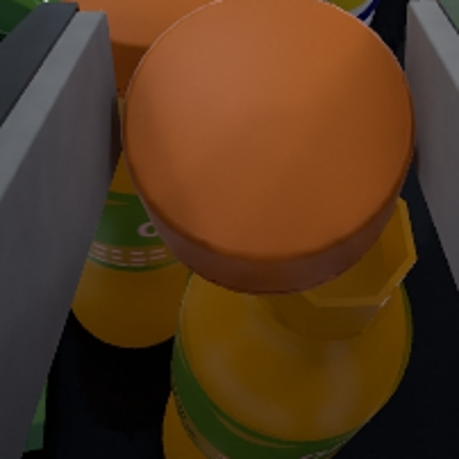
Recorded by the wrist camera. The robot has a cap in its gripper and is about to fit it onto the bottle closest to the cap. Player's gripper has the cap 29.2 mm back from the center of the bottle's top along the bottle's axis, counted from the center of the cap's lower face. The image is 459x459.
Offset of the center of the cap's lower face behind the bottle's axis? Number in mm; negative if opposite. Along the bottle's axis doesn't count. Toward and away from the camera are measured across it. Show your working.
Leading end at [271, 167], bottle at [339, 231]
Gap along the axis ≈ 29.2 mm
Pushed straight on, it lands at [244, 258]
Its miss has a component of 62.3 px toward the viewer
Scale that way ≈ 5.7 px/mm
Offset = 62.3 / 5.7 = 10.9 mm
=> -10.9
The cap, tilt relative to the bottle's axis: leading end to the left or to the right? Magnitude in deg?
4° right
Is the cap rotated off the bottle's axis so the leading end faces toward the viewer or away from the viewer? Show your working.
If it were straight, the cap would be seen about 31° from end-on
It's seen about 19° from end-on
Its top leans 31 - 19 = 12° toward the viewer, so its leading end points away from the viewer
=> away
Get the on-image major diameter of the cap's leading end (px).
254
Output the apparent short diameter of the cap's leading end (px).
240
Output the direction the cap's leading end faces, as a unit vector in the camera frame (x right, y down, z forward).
[-0.04, 0.45, 0.89]
